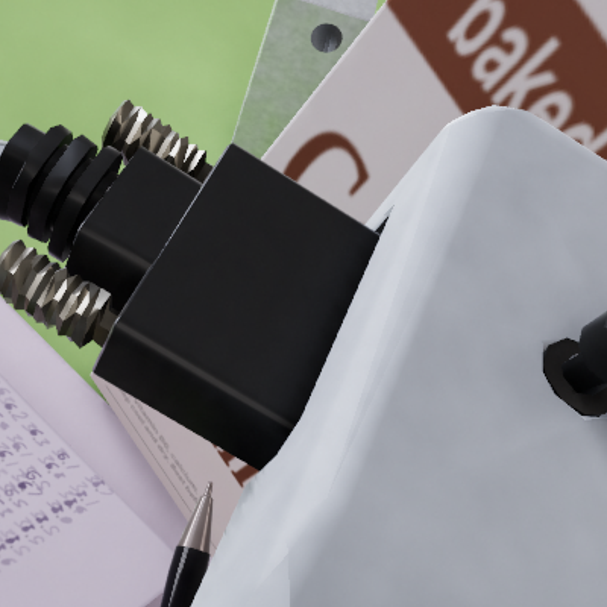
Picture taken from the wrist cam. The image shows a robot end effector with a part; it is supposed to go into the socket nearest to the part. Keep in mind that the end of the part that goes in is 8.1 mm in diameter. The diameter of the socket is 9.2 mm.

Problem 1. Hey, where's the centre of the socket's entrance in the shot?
(326, 38)

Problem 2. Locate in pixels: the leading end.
(211, 481)

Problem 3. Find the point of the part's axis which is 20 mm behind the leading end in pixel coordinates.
(188, 568)

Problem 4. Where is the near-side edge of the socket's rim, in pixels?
(330, 23)

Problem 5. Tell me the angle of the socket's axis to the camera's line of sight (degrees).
36.2 degrees

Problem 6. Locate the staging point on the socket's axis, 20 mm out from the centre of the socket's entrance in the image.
(315, 85)

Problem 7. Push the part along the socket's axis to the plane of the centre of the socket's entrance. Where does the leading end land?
(319, 42)

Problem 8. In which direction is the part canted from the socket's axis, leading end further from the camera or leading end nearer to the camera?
Nearer

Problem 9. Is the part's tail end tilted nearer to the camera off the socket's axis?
No

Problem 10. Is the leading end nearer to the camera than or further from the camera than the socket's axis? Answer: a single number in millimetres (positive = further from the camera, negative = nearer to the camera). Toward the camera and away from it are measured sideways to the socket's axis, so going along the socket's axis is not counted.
2

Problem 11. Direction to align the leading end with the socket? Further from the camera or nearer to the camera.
Nearer
